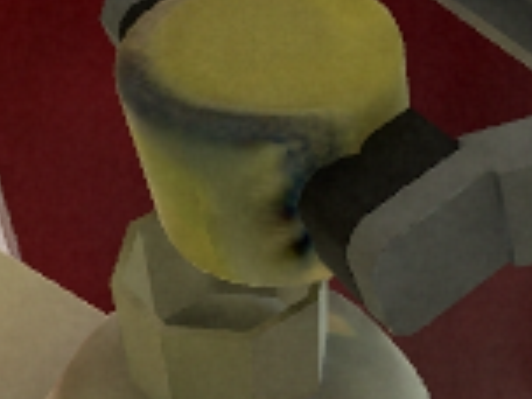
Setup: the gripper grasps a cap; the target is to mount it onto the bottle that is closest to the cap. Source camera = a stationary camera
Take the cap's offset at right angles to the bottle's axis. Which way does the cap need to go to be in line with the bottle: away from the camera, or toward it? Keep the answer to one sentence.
It needs to go toward the camera.
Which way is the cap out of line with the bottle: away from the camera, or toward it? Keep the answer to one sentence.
It is out of line away from the camera.
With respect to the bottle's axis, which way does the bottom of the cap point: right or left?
Right
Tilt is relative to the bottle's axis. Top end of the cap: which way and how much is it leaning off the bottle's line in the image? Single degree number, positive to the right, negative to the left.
-7°
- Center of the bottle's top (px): x=223, y=260
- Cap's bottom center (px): x=292, y=197
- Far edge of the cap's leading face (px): x=284, y=117
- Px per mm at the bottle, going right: 7.8
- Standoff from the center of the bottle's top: 0.59 cm
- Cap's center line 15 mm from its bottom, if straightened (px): x=289, y=111
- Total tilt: 7°
